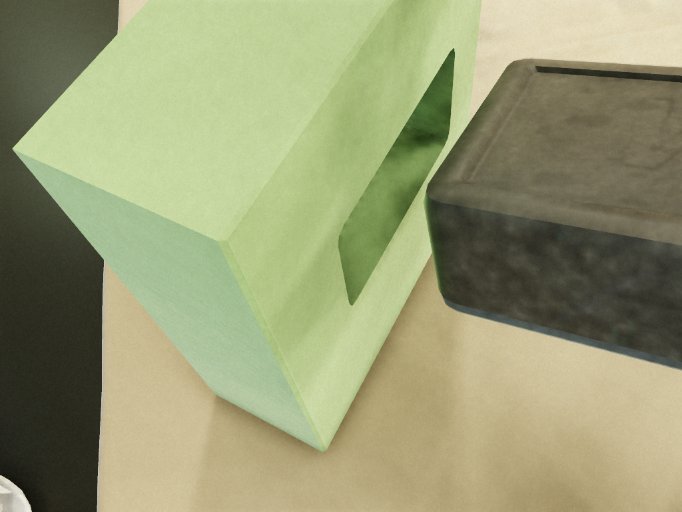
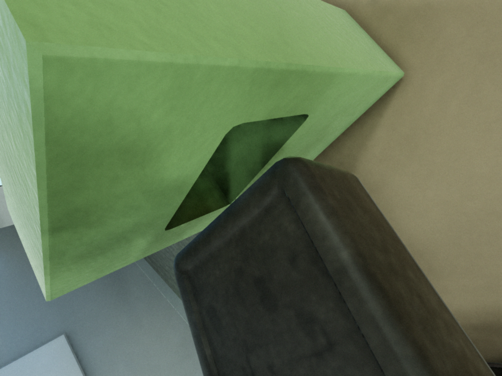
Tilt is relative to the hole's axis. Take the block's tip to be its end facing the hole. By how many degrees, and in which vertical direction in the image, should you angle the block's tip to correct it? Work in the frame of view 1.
10.3° up
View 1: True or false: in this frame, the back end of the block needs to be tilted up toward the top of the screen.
False
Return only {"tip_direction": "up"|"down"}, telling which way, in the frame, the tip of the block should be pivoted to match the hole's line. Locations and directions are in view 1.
{"tip_direction": "up"}
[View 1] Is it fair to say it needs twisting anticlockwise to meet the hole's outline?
Yes
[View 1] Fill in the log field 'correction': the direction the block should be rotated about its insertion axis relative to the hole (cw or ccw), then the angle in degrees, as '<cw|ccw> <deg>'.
ccw 12.3
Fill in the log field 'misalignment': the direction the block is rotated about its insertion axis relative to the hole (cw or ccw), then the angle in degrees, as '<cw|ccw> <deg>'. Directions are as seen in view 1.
cw 12.3
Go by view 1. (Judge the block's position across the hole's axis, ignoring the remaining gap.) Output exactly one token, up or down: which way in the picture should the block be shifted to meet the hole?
down
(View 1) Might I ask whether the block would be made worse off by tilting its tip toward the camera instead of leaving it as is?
No
